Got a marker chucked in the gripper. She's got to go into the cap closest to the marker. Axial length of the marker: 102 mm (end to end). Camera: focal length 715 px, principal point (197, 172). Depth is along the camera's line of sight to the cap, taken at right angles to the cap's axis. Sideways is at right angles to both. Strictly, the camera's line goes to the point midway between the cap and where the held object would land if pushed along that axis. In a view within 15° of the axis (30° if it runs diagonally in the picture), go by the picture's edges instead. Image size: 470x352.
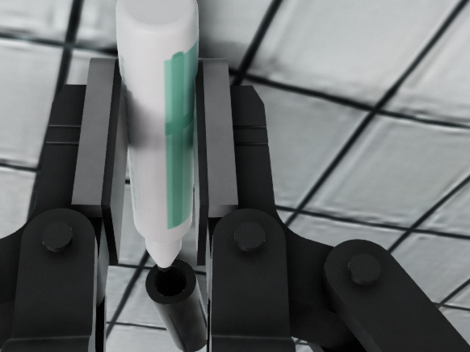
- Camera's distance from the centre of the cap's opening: 22.2 cm
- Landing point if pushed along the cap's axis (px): (170, 280)
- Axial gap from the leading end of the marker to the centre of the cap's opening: 9.9 mm
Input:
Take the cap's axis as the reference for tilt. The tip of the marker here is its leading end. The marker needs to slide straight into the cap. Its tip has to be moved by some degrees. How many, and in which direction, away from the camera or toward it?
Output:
4 degrees, toward the camera.
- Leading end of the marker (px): (164, 265)
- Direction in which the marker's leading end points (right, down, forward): [-0.02, 0.56, 0.82]
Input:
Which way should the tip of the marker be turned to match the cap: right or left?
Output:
Right
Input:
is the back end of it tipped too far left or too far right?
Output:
right
